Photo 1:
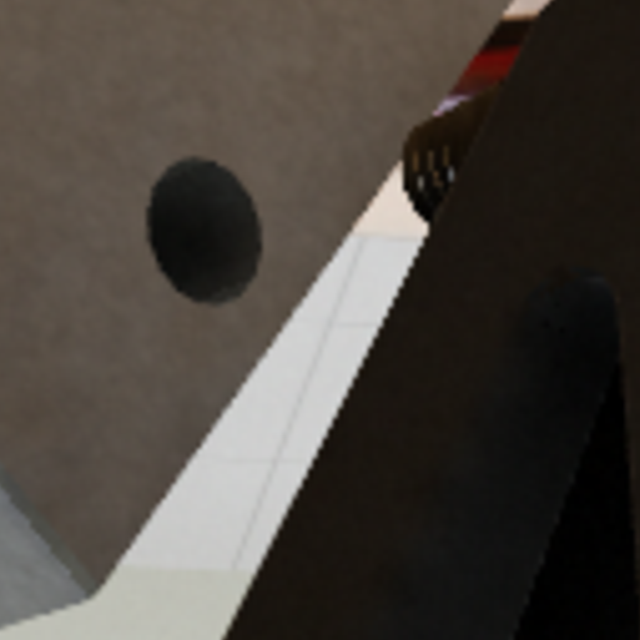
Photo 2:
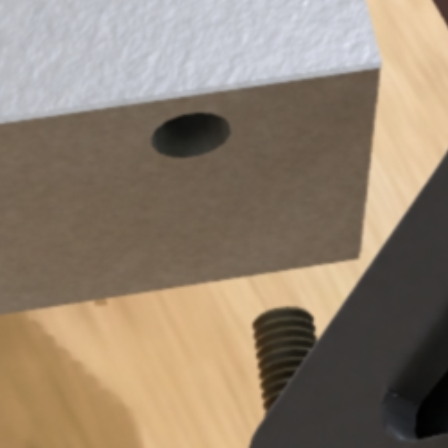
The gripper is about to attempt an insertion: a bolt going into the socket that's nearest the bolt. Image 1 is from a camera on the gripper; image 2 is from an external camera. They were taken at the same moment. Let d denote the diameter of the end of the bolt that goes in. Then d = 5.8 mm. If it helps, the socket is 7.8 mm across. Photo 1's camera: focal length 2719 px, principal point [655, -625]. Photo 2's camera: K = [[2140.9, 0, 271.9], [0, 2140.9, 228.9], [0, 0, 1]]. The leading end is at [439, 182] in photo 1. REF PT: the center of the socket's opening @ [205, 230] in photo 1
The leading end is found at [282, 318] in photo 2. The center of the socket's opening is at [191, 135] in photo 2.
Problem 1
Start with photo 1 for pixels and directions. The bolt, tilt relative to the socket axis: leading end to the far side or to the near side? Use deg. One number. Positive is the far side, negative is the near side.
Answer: -2
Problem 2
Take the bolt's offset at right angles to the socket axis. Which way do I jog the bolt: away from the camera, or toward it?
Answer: away
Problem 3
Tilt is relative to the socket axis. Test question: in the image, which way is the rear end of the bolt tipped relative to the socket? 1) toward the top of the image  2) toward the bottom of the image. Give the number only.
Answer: 1
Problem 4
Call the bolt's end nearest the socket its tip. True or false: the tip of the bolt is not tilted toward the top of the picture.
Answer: True
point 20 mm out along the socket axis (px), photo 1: [460, 122]
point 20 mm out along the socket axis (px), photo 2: [226, 314]
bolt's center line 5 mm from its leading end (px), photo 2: [289, 367]
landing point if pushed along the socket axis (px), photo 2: [241, 126]
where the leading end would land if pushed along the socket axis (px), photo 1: [160, 297]
